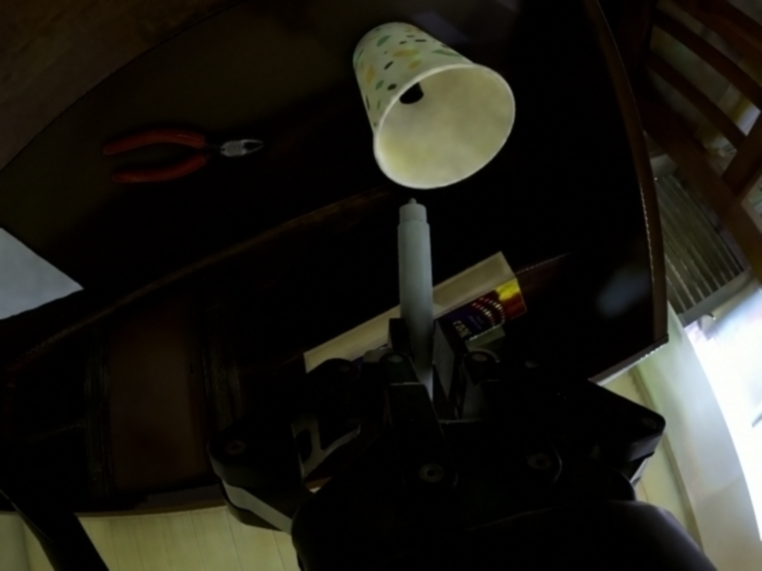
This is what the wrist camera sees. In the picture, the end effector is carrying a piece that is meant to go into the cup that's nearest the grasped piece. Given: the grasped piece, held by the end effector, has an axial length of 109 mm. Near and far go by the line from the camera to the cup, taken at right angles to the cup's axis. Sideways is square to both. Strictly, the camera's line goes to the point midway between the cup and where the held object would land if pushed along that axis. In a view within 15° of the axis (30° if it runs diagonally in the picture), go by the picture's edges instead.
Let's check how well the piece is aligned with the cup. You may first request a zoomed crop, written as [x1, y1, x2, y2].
[230, 10, 610, 390]
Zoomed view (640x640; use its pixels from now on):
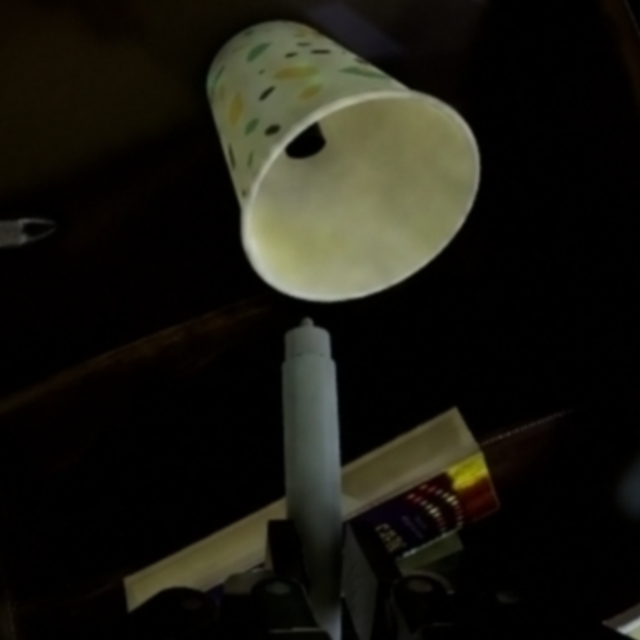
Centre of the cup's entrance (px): [368, 206]
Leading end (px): [306, 318]
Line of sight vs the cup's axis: 44°
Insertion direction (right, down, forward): [-0.29, -0.82, 0.49]
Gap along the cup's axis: 31 mm
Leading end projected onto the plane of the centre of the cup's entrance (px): [275, 257]
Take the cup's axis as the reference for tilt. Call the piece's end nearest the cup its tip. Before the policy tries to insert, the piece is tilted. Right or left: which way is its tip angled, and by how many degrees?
Right, 21 degrees
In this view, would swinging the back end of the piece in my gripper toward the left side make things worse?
Yes
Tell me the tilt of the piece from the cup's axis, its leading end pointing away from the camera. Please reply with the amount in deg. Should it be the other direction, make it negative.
-6
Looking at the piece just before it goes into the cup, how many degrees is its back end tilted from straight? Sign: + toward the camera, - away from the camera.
-6°
